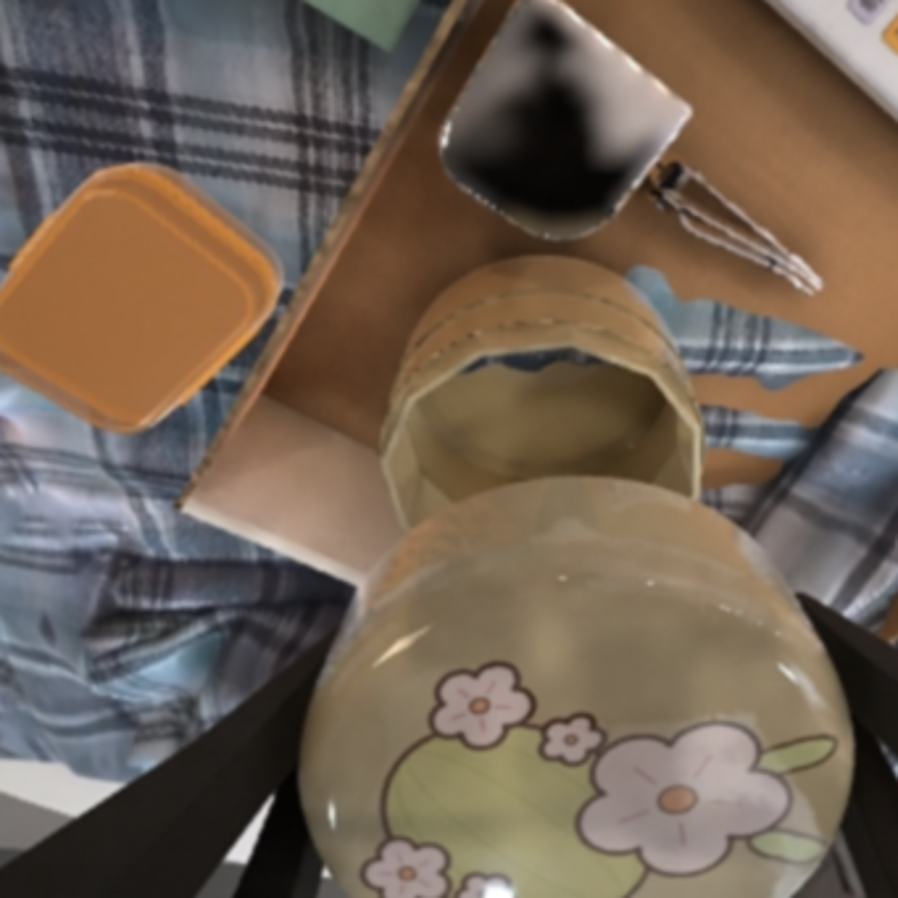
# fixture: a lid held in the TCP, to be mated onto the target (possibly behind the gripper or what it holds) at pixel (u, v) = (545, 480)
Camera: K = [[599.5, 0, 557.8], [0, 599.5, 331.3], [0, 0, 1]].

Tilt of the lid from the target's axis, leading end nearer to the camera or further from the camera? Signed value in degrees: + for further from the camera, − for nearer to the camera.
12

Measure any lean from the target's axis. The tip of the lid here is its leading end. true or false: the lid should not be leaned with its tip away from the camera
true

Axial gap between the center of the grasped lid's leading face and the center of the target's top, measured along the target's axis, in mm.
41.0 mm

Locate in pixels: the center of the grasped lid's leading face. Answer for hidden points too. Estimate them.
(573, 685)

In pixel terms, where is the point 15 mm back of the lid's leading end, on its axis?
(579, 780)

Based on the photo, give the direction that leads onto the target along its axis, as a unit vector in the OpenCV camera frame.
[-0.04, -0.48, 0.88]

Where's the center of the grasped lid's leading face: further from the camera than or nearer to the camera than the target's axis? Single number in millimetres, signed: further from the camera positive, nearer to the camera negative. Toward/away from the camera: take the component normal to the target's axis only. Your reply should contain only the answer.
5.5

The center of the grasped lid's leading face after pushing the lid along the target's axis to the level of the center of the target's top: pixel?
(560, 498)

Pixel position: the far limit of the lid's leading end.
(580, 852)

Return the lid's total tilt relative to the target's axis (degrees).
12
